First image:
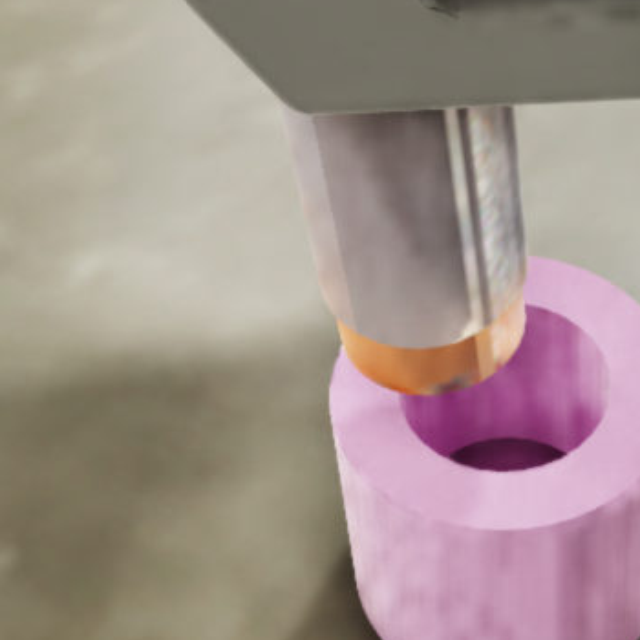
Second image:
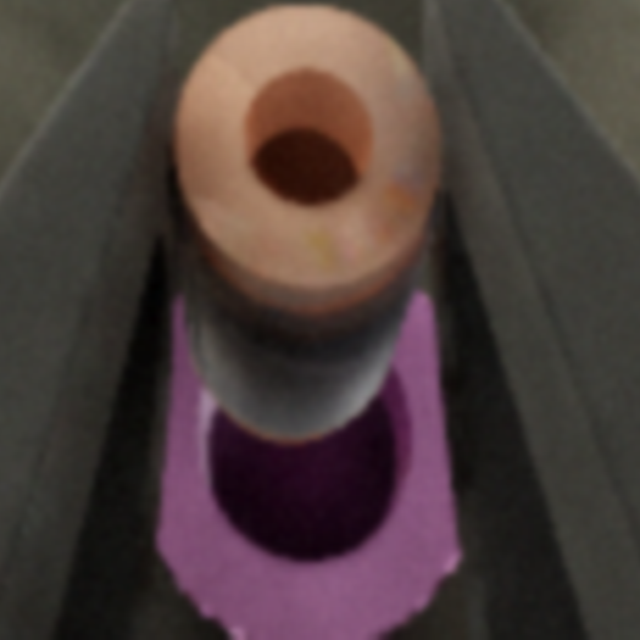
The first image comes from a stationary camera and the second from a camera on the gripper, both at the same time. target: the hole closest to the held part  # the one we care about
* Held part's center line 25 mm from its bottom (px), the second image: (294, 266)
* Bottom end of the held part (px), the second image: (287, 335)
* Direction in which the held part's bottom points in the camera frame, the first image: [0.11, 0.65, 0.75]
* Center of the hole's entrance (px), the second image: (304, 429)
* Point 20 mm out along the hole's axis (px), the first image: (499, 241)
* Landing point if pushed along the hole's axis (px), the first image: (439, 401)
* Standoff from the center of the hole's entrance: 11 mm
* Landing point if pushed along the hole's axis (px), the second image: (287, 352)
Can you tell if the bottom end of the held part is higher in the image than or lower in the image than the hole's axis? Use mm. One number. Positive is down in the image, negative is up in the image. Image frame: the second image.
-6
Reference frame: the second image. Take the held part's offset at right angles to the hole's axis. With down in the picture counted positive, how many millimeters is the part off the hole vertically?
-6 mm
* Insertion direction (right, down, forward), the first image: [0.06, 0.64, 0.76]
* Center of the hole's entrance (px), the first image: (503, 384)
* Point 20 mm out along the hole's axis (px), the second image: (307, 404)
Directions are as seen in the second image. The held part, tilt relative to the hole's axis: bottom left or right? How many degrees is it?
1° left
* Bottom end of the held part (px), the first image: (433, 325)
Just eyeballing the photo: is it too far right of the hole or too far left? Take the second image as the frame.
It's too far left.
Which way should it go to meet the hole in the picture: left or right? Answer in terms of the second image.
Right
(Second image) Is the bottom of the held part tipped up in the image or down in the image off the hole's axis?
Down
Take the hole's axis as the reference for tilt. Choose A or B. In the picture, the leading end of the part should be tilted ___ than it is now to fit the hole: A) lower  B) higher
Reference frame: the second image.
B
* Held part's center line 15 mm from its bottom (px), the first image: (414, 208)
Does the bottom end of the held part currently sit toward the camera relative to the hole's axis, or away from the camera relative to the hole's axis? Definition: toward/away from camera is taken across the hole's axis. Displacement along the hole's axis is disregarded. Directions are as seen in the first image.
Toward
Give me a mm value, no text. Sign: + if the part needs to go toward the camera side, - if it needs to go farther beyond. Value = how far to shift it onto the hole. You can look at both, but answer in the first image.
-2
